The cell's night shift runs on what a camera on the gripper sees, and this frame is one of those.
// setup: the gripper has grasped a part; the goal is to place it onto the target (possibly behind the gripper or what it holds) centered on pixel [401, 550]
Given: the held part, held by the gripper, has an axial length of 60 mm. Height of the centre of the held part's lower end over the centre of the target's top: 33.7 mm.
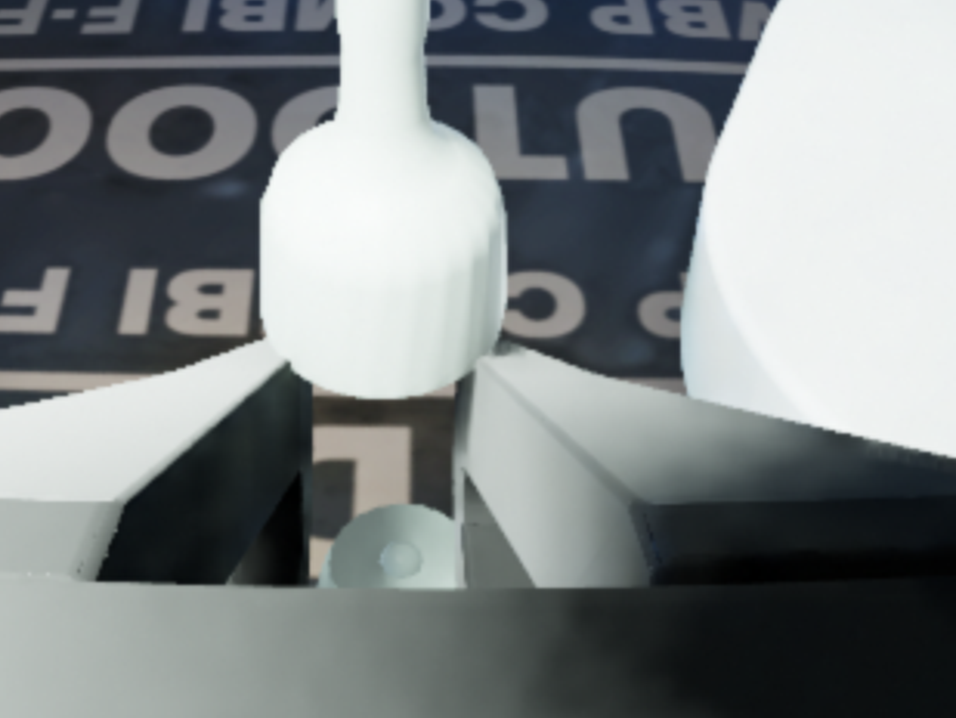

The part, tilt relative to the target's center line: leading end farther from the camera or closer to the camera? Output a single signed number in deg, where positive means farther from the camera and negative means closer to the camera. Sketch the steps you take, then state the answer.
If it were straight, the part would be seen about 45° from end-on
It's seen about 45° from end-on
Its upper end leans 45 - 45 = 0°
Final answer: 0
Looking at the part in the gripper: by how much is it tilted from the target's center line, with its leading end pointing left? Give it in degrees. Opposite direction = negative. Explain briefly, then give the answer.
Leading end at (382, 309)
20 mm back along its center line: (382, 93)
If it were straight, that would be at (382, 93)
The difference has a component of 0.8 px right
At about 15.29 px/mm, that's 0.8 / 15.29 = 0.1 mm
Its upper end leans asin(0.1 / 20) = 0° that way
Final answer: 0
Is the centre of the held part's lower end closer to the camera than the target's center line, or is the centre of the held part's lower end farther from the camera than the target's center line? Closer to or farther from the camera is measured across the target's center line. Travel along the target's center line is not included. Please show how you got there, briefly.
Leading end at (382, 309), target at (401, 550)
Gap along the axis ≈ 33.7 mm
Pushed straight on, it lands at (382, 568)
Its miss has a component of 18.2 px closer to the camera
Scale that way ≈ 8.86 px/mm
Offset = 18.2 / 8.86 = 2.1 mm
Final answer: Closer
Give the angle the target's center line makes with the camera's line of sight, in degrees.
35
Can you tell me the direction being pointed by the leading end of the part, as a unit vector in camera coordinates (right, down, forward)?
[0.01, 0.74, 0.68]
